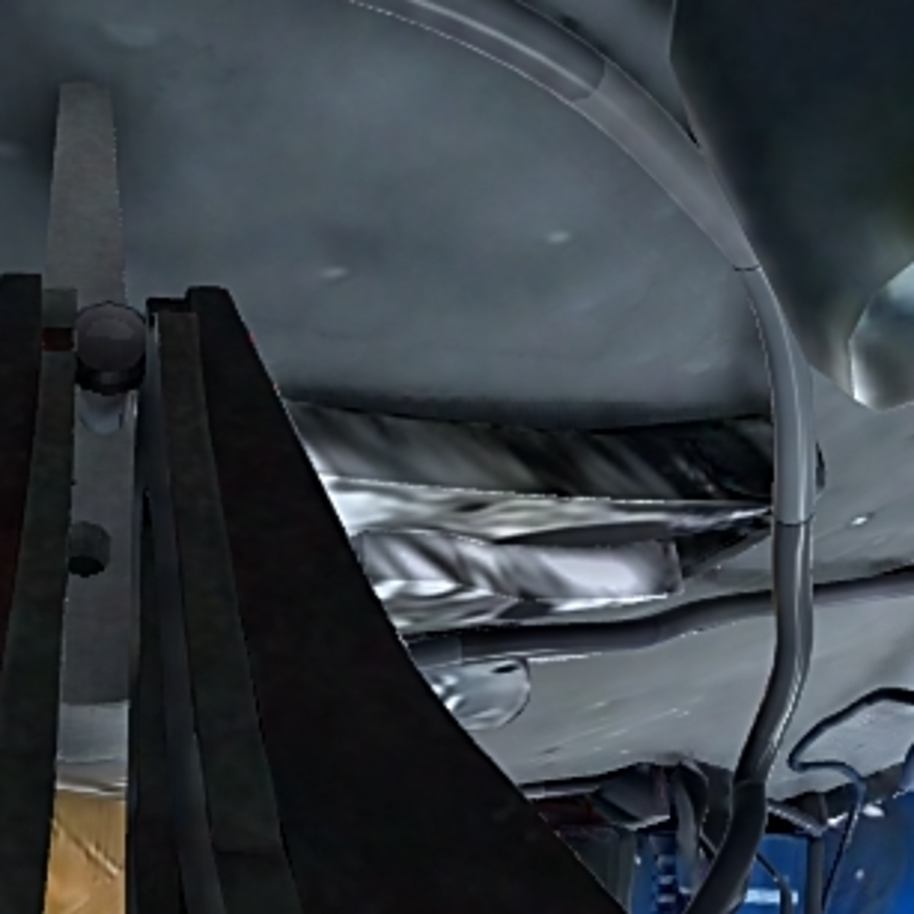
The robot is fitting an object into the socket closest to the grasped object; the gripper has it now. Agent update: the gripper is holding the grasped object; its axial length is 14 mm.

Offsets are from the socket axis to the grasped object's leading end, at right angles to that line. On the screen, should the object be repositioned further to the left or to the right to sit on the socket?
It should be repositioned further to the left.
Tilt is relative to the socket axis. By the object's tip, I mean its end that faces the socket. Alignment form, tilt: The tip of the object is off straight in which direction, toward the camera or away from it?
The tip is off straight by 4.5° away from the camera.
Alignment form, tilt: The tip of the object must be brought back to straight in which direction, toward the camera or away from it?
The tip must be brought back 4.5° toward the camera.
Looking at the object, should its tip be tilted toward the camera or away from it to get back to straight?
toward
